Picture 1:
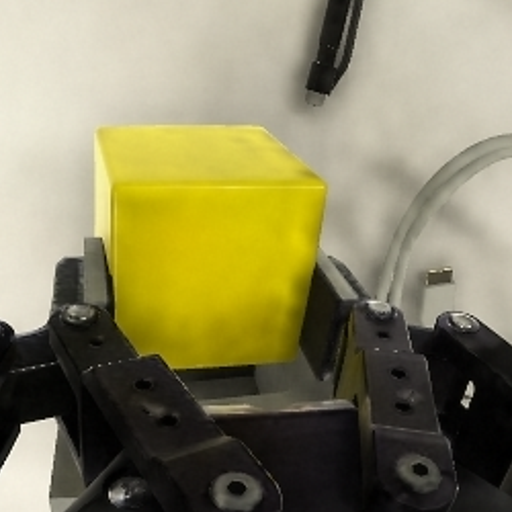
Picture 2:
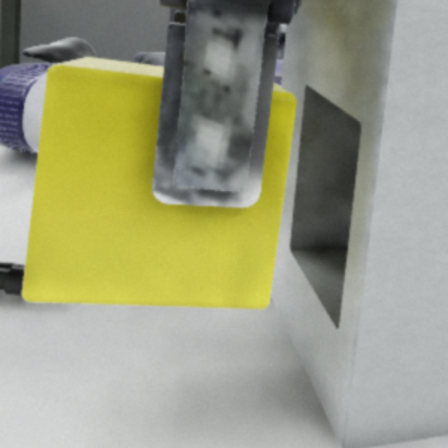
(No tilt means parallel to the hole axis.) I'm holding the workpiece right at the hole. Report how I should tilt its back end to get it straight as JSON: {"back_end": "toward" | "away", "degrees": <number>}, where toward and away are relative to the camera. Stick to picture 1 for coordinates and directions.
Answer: {"back_end": "away", "degrees": 3}

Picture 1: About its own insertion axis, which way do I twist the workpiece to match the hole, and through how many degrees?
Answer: Clockwise, through 6 degrees.

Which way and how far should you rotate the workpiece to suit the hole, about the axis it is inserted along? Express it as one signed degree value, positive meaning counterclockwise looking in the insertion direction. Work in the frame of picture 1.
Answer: -6°

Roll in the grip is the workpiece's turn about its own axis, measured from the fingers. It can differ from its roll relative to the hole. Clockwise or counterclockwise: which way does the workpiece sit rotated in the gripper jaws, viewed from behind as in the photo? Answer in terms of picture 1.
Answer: Counterclockwise

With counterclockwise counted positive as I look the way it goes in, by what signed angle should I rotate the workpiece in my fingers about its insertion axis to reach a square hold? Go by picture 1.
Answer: -3°

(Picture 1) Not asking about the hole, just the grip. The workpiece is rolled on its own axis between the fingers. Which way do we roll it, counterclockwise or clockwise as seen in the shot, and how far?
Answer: Clockwise, 3°

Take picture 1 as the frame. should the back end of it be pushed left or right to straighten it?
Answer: left

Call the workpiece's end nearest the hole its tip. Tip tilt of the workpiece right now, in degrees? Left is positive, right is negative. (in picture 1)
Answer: +7°

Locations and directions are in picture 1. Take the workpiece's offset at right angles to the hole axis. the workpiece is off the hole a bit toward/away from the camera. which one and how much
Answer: toward, 3.5 mm

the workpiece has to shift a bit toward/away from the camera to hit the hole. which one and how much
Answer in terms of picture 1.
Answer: away, 3.5 mm

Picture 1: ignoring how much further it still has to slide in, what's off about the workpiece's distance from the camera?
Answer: it's too close
